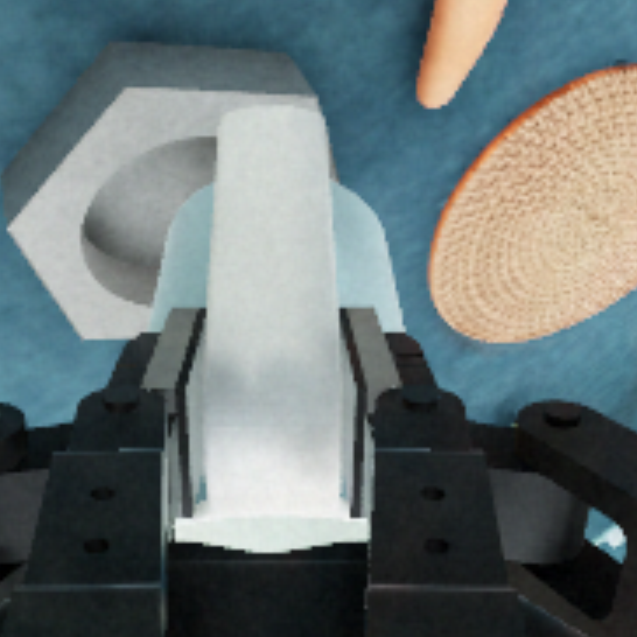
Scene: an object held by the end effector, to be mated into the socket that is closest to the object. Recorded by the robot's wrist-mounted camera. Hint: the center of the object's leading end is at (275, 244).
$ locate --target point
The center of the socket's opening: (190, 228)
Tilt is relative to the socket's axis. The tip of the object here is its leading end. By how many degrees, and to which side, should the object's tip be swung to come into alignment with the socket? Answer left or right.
19 degrees, left
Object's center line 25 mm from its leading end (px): (275, 311)
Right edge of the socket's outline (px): (293, 184)
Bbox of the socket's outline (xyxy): [81, 136, 296, 308]
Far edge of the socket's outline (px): (223, 295)
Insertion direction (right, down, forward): [-0.31, -0.65, 0.70]
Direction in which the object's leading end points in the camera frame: [0.01, -0.73, 0.68]
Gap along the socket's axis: 15.4 mm
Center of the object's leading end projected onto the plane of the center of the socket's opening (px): (260, 211)
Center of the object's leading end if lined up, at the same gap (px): (203, 262)
